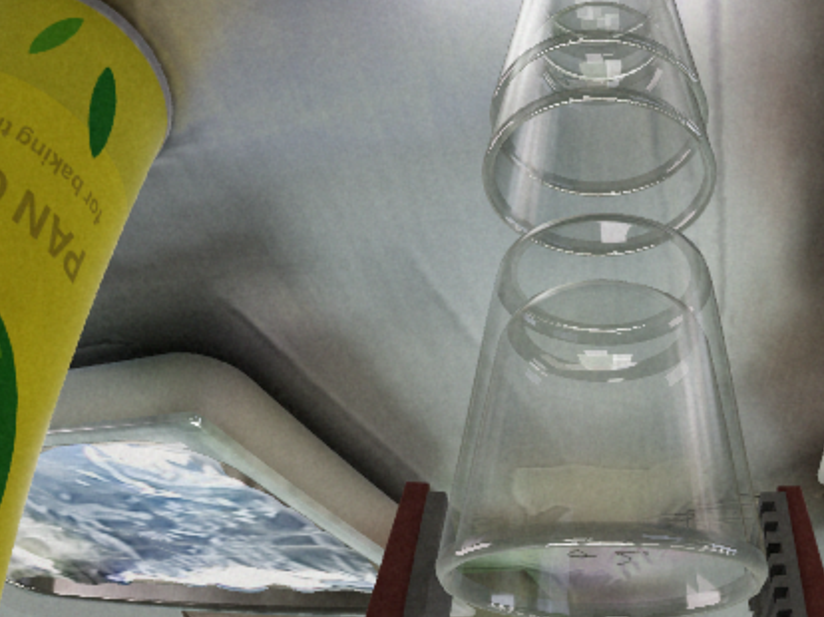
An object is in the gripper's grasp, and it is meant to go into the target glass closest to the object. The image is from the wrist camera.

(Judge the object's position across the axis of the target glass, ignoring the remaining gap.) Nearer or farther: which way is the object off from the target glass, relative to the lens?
Nearer
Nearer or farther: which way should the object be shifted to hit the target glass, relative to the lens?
Farther
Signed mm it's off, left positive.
-0.8 mm
